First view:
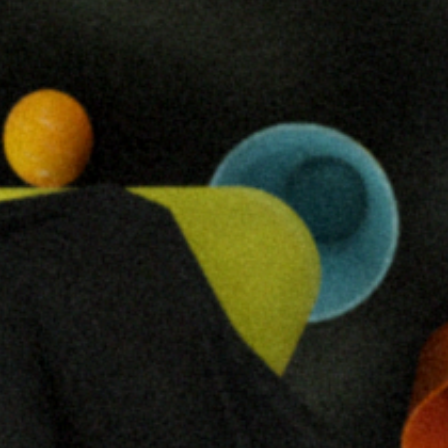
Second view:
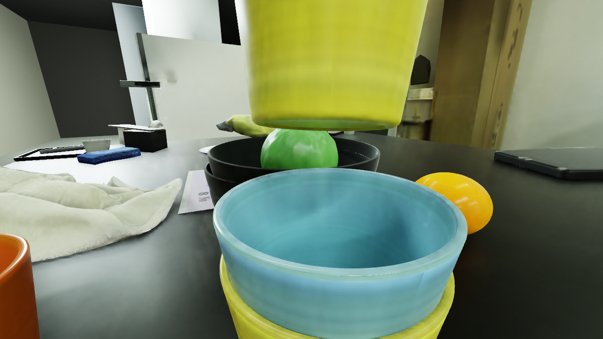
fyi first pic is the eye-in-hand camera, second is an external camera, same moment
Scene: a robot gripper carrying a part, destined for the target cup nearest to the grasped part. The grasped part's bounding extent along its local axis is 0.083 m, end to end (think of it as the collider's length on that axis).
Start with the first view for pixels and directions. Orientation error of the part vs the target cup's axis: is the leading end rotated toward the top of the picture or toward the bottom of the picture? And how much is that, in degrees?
up, 3°
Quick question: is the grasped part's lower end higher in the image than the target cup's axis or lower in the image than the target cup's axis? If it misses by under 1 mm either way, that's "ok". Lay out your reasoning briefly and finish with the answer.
Leading end at (245, 265), target cup at (295, 227)
Gap along the axis ≈ 22.8 mm
Pushed straight in, it lands at (264, 249)
Its miss has a component of 24.9 px toward the bottom of the picture
Scale that way ≈ 2.52 px/mm
Offset = 24.9 / 2.52 = 9.9 mm
Final answer: lower
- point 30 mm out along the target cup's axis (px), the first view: (275, 246)
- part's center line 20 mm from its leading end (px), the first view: (213, 285)
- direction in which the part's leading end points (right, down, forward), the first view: [0.60, -0.14, 0.79]
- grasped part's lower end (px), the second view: (323, 127)
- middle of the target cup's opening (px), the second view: (331, 196)
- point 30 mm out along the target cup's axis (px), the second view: (333, 108)
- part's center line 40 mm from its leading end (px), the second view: (327, 17)
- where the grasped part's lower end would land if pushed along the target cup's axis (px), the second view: (322, 182)
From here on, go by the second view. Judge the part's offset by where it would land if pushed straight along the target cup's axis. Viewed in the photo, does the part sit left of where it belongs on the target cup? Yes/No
Yes
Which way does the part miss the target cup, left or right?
left
